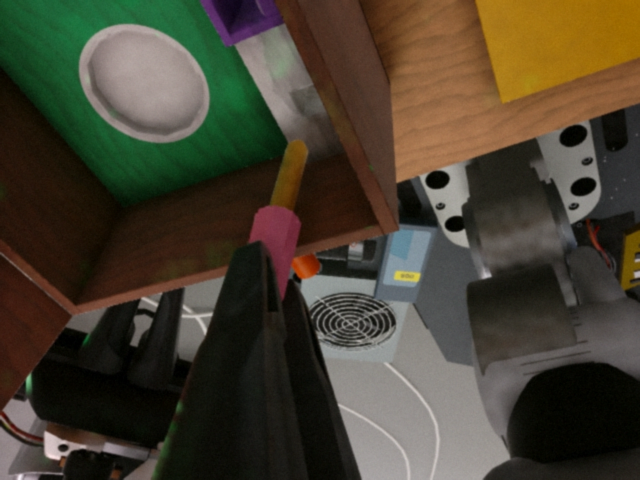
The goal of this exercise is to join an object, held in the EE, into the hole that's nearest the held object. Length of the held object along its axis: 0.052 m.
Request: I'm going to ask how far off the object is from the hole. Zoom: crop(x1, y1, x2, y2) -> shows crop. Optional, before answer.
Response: crop(160, 50, 370, 260)
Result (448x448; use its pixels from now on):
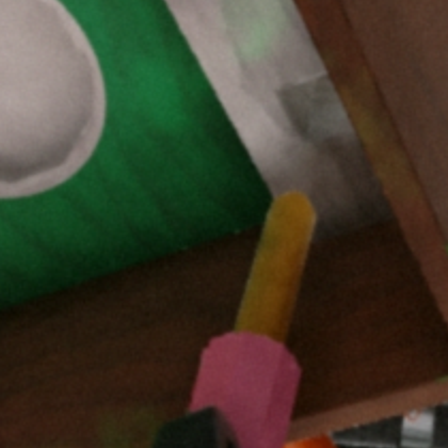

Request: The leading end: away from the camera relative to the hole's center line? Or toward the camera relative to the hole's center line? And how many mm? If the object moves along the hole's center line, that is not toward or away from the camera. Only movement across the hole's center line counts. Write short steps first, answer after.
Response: Leading end at (296, 199), hole at (319, 107)
Gap along the axis ≈ 7.8 mm
Pushed straight in, it lands at (301, 167)
Its miss has a component of 62.1 px away from the camera
Scale that way ≈ 6.51 px/mm
Offset = 62.1 / 6.51 = 9.5 mm
=> 9.5 mm away

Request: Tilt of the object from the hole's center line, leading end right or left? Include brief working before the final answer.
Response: Leading end at (296, 199)
30 mm back along its center line: (250, 368)
If it were straight, that would be at (272, 348)
The difference has a component of 19.1 px left
At about 8.73 px/mm, that's 19.1 / 8.73 = 2.2 mm
Its rear end leans asin(2.2 / 30) = 4° that way, so its leading end points right
=> Right

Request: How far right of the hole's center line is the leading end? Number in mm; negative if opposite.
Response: -1.2

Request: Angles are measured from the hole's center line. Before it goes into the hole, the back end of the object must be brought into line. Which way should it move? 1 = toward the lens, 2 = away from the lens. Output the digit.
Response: 1
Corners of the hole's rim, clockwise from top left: (277, 91), (335, 69), (360, 123), (304, 142)
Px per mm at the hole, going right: 7.6
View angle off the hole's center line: 30°
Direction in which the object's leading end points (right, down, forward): [0.15, -0.77, 0.62]
